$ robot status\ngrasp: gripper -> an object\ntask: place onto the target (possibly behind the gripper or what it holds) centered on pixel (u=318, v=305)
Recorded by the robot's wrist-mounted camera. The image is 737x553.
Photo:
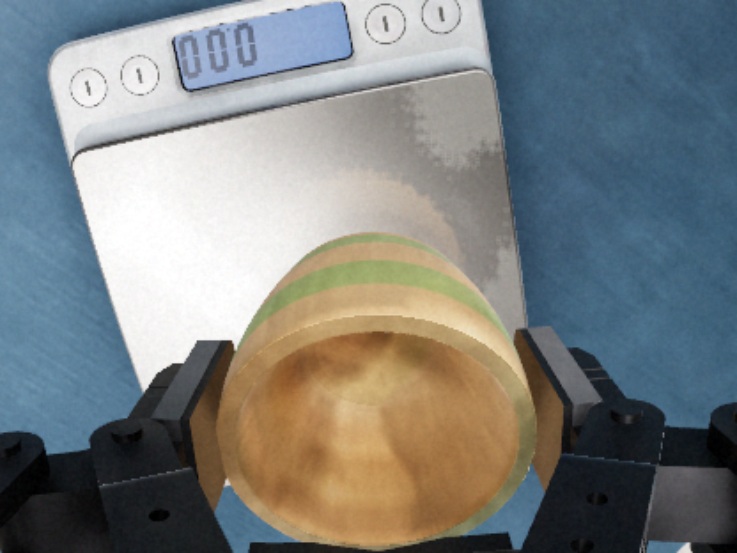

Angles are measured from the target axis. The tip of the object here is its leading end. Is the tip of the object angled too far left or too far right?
Too far right
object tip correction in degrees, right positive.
-4
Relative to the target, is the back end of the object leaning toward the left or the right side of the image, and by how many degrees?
Toward the left side, 4 degrees
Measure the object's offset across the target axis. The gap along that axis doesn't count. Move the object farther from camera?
No
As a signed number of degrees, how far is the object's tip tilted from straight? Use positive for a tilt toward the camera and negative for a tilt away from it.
+5°
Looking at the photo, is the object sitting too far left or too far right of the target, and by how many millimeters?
Too far right, 13 mm
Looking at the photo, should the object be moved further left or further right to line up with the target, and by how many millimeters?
Further left, 13 mm
